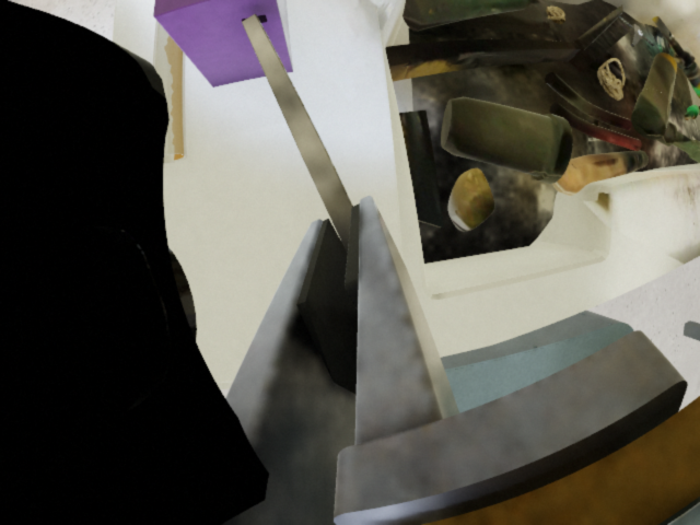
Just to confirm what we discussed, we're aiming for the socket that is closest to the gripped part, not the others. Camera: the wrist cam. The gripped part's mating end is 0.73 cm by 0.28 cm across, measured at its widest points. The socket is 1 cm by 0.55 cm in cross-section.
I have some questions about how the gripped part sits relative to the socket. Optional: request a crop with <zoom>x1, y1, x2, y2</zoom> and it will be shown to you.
<zoom>190, 0, 310, 120</zoom>
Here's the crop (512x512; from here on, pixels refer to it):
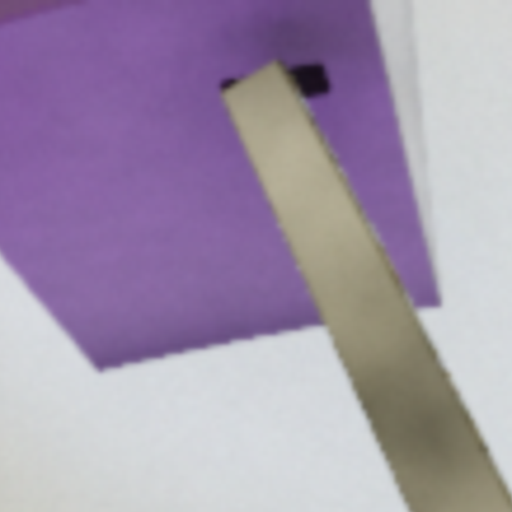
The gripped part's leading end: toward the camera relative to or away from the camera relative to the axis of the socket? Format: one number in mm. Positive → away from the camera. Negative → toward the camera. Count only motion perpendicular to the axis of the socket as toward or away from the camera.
-9.2
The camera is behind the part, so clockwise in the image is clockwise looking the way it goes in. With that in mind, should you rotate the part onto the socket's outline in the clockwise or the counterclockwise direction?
Rotate it in the clockwise direction.
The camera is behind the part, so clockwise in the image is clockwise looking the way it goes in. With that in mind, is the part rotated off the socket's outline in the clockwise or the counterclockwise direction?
It's rotated off in the counterclockwise direction.
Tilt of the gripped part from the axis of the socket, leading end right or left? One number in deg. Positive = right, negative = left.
-17
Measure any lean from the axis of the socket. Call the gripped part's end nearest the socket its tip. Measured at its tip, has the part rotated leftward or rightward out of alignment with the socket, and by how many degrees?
Leftward, 17°
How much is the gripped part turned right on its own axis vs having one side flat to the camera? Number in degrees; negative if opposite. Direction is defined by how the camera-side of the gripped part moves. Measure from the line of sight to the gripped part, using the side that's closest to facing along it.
-9
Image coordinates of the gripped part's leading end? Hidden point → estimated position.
[253, 81]
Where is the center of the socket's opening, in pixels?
[275, 87]
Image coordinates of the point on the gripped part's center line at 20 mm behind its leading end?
[333, 243]
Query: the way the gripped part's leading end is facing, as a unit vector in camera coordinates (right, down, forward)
[-0.42, -0.90, -0.11]
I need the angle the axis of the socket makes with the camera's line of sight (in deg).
54
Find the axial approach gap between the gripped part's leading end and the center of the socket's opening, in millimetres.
5.8
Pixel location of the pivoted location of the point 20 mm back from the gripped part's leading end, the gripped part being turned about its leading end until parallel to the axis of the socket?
[263, 264]
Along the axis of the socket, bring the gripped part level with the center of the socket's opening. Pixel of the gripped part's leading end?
[252, 33]
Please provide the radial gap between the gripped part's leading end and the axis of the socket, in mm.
9.4
